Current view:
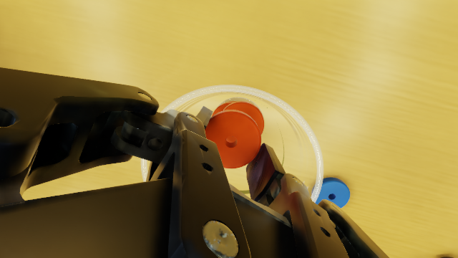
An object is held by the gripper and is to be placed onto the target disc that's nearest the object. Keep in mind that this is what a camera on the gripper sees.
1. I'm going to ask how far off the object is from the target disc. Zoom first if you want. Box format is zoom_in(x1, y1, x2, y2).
zoom_in(160, 70, 290, 200)
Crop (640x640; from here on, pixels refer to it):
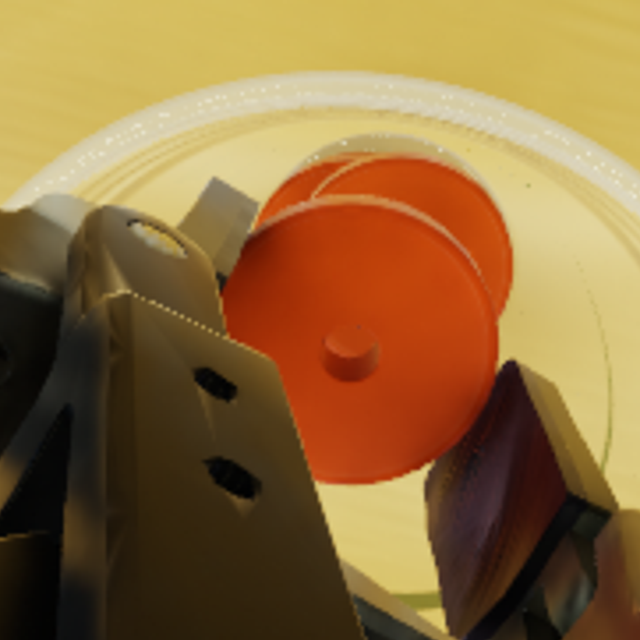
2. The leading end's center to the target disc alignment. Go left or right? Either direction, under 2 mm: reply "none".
right
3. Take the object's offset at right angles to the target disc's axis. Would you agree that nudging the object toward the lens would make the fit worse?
Yes
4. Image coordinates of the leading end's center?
[349, 331]
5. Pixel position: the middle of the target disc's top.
[399, 272]
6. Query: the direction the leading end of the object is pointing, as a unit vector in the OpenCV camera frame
[0.00, -0.28, 0.96]
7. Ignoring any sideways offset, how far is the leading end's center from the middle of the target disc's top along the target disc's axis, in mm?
34.7 mm
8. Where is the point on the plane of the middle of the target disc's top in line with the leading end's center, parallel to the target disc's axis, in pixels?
[364, 259]
